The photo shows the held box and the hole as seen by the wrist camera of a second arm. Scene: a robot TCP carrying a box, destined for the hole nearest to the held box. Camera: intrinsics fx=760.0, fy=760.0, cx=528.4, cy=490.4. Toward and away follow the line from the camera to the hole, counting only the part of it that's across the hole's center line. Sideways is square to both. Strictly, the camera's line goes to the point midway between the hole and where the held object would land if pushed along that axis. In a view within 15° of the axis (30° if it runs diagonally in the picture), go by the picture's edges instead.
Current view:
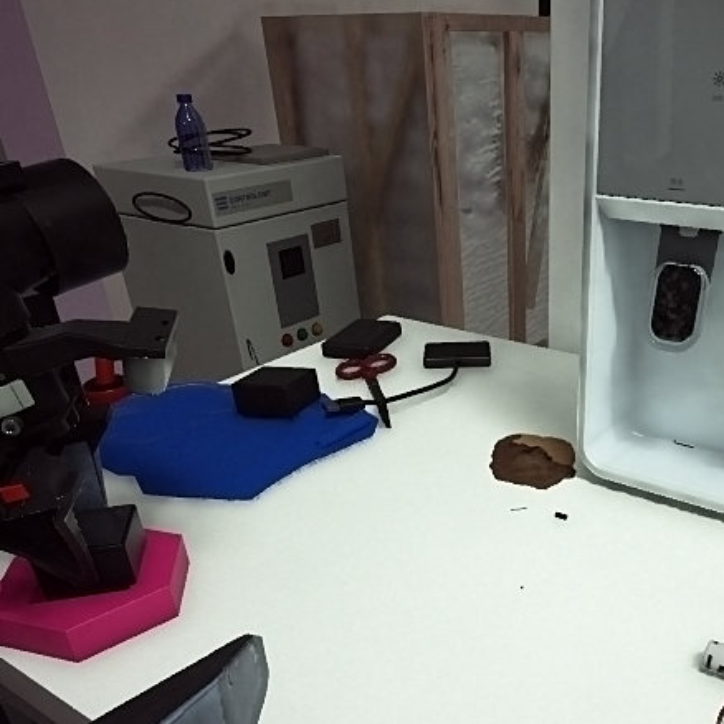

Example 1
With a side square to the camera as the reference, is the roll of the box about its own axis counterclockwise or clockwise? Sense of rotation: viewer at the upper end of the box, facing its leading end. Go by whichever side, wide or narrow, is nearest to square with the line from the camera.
clockwise
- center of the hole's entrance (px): [89, 571]
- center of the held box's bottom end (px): [99, 569]
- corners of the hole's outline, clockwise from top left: [51, 553], [144, 540], [129, 589], [26, 604]
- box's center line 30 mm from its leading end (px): [84, 529]
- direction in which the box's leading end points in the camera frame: [0.00, 0.86, 0.51]
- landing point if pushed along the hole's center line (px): [99, 570]
